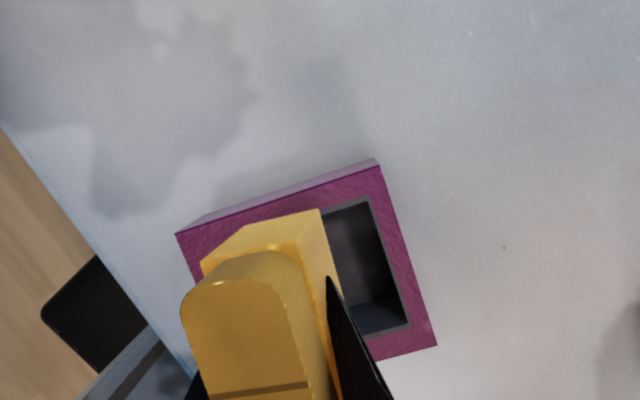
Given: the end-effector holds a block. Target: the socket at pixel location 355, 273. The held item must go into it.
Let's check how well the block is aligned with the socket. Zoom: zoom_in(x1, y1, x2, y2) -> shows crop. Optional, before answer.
zoom_in(150, 70, 480, 400)
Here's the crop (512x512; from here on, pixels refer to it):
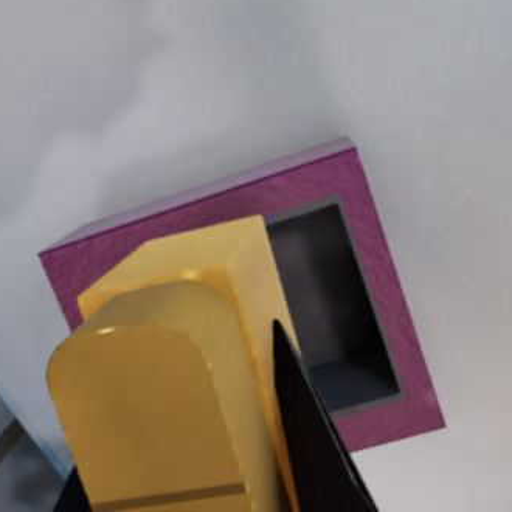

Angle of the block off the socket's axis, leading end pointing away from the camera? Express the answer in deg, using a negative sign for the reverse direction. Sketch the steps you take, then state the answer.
If it were straight, the block would be seen about 26° from end-on
It's seen about 28° from end-on
Its rear end leans 28 - 26 = 2° further from the camera, so its leading end points nearer to the camera
Final answer: -2

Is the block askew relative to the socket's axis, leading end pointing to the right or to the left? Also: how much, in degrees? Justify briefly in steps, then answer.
Leading end at (236, 342)
50 mm back along its center line: (178, 470)
If it were straight, that would be at (202, 467)
The difference has a component of 23.8 px to the left
At about 5.77 px/mm, that's 23.8 / 5.77 = 4.1 mm
Its rear end leans asin(4.1 / 50) = 5° that way, so its leading end points to the right
Final answer: right, 5°

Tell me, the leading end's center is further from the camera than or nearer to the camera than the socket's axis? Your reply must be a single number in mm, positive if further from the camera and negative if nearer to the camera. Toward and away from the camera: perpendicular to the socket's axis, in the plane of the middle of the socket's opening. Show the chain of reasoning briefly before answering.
Leading end at (236, 342), socket at (318, 316)
Gap along the axis ≈ 32.7 mm
Pushed straight in, it lands at (248, 297)
Its miss has a component of 11.5 px nearer to the camera
Scale that way ≈ 3.06 px/mm
Offset = 11.5 / 3.06 = 3.8 mm
Final answer: -3.8

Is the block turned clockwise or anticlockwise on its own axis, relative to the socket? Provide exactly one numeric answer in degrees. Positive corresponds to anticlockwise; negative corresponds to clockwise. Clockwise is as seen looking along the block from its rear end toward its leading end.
-4

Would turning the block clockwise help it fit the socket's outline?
No.
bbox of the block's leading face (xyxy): [144, 213, 325, 458]
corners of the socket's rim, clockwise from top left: (233, 236), (337, 202), (400, 392), (300, 420)
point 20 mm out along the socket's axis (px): (320, 344)
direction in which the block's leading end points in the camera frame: [0.15, -0.21, 0.97]
